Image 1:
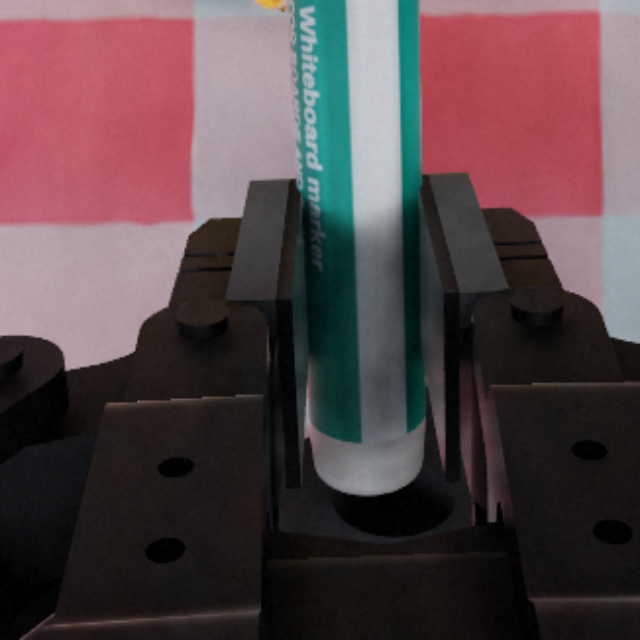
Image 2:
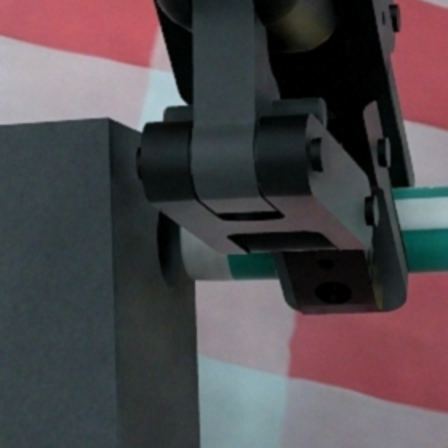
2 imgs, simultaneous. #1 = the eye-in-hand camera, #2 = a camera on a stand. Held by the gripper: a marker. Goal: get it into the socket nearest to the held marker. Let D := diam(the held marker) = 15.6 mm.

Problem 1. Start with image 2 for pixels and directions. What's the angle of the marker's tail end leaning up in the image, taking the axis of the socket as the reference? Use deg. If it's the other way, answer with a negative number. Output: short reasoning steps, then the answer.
Leading end at [187, 241]
30 mm back along its center line: [348, 233]
If it were straight, that would be at [347, 232]
The difference has a component of 1.5 px down in the image
At about 5.52 px/mm, that's 1.5 / 5.52 = 0.3 mm
Its tail end leans asin(0.3 / 30) = 1° that way, so its leading end points up in the image
Answer: -1

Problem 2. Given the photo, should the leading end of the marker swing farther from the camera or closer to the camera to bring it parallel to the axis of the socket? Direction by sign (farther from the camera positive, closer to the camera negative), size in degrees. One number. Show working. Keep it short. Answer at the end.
If it were straight, the marker would be seen about 75° from end-on
It's seen about 77° from end-on
Its tail end leans 77 - 75 = 2° farther from the camera, so its leading end points closer to the camera
Answer: 2

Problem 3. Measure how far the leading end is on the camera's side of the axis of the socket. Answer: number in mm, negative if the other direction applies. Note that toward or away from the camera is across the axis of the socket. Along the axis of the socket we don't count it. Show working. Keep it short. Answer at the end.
Image 2: leading end at [187, 241], socket at [169, 243]
Image 1: leading end at [368, 467], socket at [393, 496]
Let g be the gap along the axis, d the offset away from image 2's camera, and s the offset downward in image 2
s ≈ -0.3 mm
In image 2 it looks 3.4 mm out along the axis: 0.97 g + 0.26 d = 3.4
In image 1 it looks -3.3 mm across the axis (right is positive): -0.69 d + 0.73 s = -3.3
Solving: g = 2.3 mm, d = 4.5 mm
Answer: -4.5
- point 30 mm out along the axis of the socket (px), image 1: [391, 294]
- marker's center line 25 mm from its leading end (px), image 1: [363, 300]
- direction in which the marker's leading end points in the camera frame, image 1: [0.03, 0.94, 0.33]
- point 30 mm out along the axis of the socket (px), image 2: [330, 234]
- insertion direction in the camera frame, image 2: [-0.95, 0.07, 0.30]
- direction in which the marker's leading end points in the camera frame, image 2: [-0.96, 0.06, 0.28]
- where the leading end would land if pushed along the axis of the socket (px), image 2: [175, 242]
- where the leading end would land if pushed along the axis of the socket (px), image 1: [369, 481]

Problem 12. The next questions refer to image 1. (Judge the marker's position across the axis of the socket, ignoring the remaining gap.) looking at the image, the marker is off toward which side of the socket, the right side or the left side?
the left side

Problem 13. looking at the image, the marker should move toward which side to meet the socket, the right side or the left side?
the right side
